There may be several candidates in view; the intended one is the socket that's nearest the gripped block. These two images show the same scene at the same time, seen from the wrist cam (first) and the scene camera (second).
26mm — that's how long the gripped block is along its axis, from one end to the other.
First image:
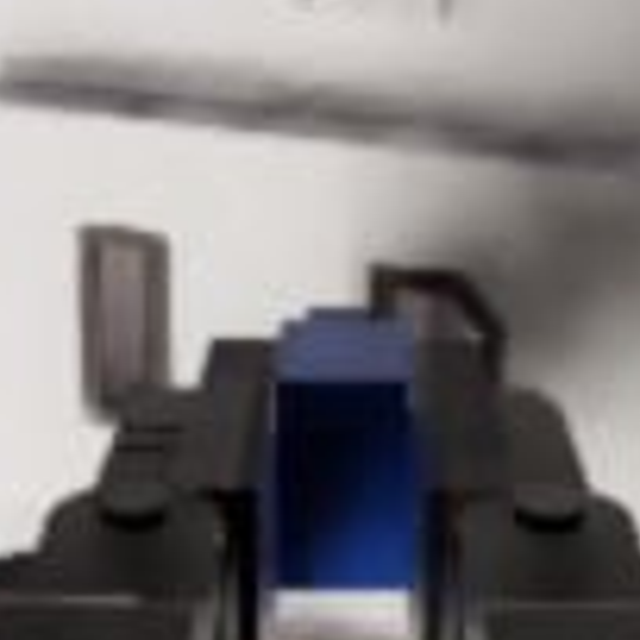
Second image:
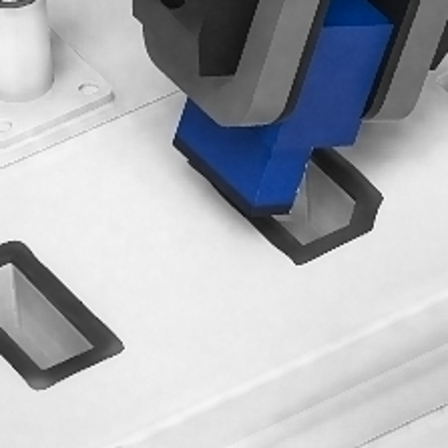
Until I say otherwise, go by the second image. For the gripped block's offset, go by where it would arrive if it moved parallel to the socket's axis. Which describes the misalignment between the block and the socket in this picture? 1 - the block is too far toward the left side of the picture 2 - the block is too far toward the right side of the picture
1

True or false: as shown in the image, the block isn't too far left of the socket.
False

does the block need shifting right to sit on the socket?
yes

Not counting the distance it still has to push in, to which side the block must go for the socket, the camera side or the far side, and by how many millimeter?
To the far side, 4 mm.

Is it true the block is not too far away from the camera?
Yes

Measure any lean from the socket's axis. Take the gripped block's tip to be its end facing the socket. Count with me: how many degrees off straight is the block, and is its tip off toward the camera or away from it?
12 degrees, toward the camera.

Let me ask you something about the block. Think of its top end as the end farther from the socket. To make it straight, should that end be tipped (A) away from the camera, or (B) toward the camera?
B

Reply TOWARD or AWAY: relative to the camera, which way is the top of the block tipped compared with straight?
AWAY

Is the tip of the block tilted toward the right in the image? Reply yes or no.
no

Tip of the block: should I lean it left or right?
Right.

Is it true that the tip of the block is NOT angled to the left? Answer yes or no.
no
